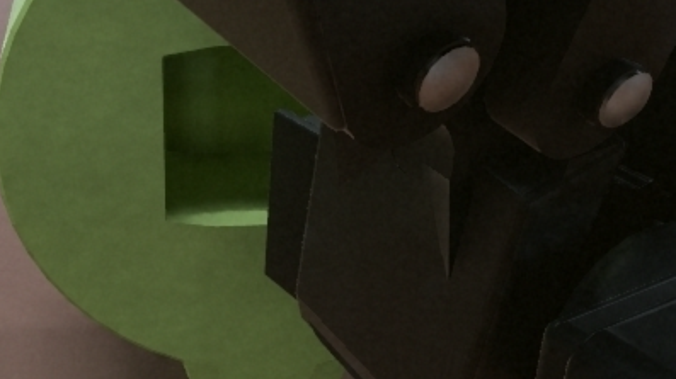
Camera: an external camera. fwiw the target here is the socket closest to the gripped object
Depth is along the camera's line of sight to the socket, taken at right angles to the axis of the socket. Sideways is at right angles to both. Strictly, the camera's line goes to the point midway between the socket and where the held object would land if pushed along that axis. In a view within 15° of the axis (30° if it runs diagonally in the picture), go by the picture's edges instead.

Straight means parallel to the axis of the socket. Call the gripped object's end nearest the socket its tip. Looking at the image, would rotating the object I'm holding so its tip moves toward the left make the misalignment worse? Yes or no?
Yes
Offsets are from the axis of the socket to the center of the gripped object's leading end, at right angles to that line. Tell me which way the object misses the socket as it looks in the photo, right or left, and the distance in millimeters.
Right, 7.4 millimeters
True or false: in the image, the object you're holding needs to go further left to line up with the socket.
True
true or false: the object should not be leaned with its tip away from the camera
false
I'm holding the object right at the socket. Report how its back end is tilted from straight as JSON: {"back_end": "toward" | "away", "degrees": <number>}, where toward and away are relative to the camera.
{"back_end": "away", "degrees": 16.2}
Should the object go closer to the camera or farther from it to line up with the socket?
Closer
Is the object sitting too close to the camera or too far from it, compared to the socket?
Too far
